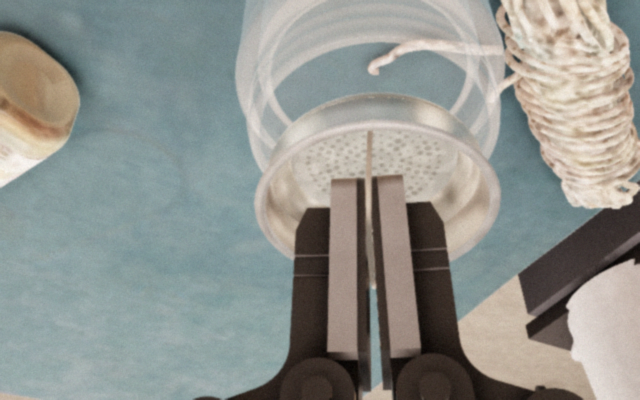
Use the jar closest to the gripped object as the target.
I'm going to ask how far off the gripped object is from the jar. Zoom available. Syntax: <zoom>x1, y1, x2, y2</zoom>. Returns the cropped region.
<zoom>190, 0, 560, 370</zoom>
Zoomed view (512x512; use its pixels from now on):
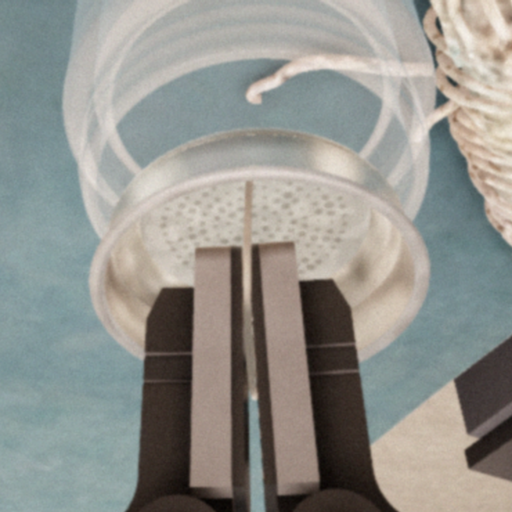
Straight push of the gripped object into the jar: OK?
Yes. It's lined up and straight, so guide it straight in.
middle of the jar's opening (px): [253, 194]
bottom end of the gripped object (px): [253, 223]
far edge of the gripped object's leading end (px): [260, 305]
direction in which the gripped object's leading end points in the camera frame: [0.01, -0.76, 0.65]
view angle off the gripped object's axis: 46°
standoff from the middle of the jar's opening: 6.3 mm
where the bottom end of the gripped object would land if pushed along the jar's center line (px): [251, 197]
